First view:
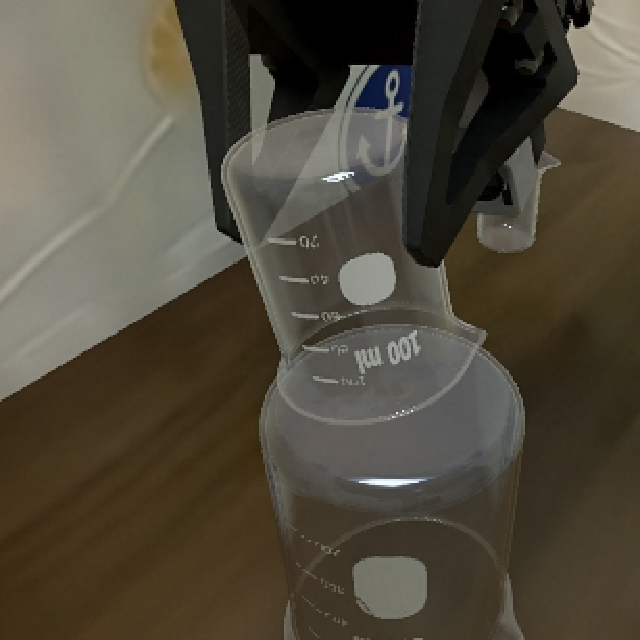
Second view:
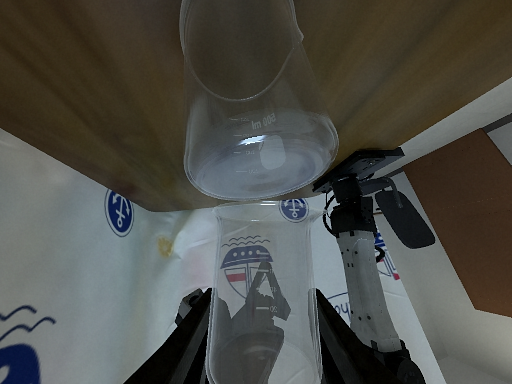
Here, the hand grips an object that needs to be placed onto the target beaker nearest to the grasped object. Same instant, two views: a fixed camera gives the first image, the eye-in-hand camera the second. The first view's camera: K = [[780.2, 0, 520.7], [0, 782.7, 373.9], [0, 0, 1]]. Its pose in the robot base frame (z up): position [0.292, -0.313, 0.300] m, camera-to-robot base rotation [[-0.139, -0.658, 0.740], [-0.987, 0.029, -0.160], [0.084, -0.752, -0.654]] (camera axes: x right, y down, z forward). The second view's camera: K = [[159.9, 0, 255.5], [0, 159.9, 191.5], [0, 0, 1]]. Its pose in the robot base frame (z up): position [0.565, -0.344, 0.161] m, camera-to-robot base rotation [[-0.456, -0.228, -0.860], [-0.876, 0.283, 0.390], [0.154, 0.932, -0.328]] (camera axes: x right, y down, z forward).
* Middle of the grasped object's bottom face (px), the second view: (266, 212)
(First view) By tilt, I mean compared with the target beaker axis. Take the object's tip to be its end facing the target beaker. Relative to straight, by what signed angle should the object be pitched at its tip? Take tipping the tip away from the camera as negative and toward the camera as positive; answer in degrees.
-3.7°
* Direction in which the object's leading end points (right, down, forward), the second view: [0.02, -0.95, 0.31]
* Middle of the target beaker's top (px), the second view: (264, 181)
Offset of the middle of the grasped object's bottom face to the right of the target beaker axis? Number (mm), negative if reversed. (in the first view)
-3
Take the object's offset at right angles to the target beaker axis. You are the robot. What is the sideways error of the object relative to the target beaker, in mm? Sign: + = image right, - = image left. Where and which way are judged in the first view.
-3 mm
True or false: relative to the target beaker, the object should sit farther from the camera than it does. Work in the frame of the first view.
True
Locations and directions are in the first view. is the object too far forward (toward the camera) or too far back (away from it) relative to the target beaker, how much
too far forward, 3 mm
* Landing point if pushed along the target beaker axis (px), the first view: (385, 401)
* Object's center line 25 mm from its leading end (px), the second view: (267, 259)
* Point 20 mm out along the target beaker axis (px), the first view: (393, 347)
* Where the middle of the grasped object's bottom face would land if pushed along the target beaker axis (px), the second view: (261, 184)
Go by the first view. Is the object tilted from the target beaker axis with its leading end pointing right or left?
Right
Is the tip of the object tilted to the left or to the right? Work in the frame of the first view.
The tip is tilted to the right.
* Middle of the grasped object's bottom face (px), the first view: (383, 359)
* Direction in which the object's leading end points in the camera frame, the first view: [0.09, 0.78, 0.62]
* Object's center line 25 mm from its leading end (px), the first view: (366, 290)
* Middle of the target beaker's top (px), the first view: (394, 394)
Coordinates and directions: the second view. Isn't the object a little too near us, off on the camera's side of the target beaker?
No
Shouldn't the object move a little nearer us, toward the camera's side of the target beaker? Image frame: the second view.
Yes
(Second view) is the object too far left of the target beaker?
yes
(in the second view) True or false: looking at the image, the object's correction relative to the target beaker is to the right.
True
